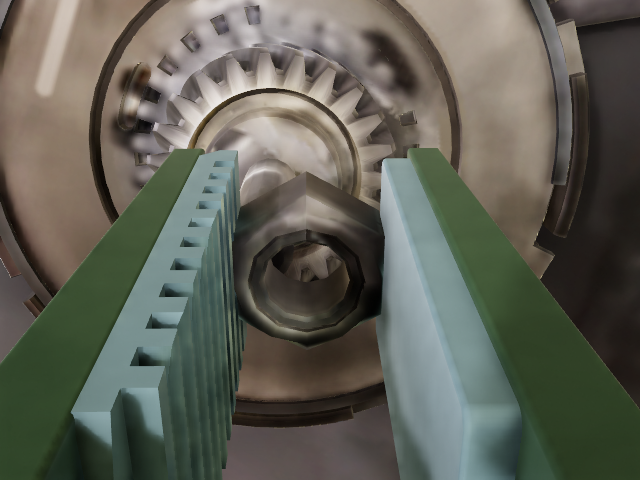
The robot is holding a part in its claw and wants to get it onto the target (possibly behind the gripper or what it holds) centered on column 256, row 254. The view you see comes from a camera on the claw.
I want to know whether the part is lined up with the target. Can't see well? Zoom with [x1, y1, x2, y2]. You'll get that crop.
[150, 130, 430, 410]
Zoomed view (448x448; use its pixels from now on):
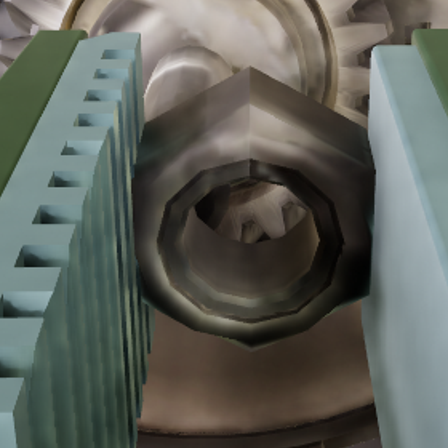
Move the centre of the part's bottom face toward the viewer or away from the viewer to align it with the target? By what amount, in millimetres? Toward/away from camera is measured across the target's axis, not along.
2.5 mm away
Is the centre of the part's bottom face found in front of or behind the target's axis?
in front
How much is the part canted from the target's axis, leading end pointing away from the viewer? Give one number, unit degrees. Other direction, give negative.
-7
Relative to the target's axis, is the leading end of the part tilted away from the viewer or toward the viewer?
toward
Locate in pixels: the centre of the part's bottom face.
(251, 188)
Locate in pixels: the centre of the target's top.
(171, 198)
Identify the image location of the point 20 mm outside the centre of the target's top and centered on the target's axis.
(148, 312)
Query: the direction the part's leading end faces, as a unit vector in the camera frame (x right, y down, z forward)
[-0.01, -0.44, 0.90]
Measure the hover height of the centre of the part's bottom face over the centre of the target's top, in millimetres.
3.0
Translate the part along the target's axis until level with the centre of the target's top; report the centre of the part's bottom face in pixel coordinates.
(251, 175)
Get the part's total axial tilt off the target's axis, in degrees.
7
